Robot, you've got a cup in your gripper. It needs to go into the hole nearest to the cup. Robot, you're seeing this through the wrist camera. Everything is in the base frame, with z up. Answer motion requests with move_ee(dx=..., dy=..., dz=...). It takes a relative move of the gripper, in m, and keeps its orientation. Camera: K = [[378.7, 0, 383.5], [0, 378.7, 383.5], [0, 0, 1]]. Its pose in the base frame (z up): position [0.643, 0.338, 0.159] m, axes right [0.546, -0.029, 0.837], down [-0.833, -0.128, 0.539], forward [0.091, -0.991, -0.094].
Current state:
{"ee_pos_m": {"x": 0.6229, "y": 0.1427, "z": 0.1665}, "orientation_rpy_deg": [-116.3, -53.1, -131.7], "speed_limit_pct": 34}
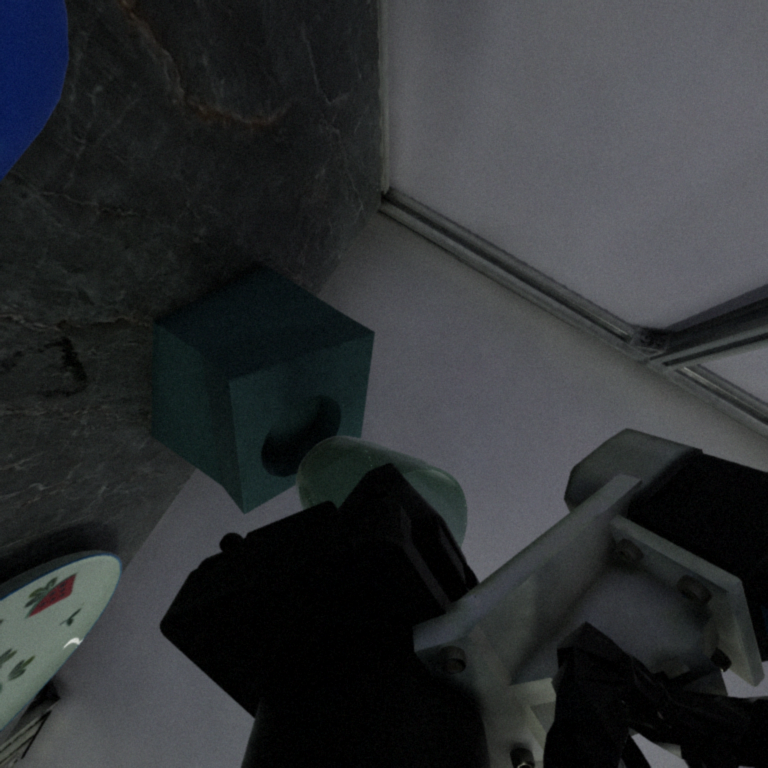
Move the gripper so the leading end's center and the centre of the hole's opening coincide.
move_ee(dx=0.0099, dy=-0.0005, dz=-0.0340)
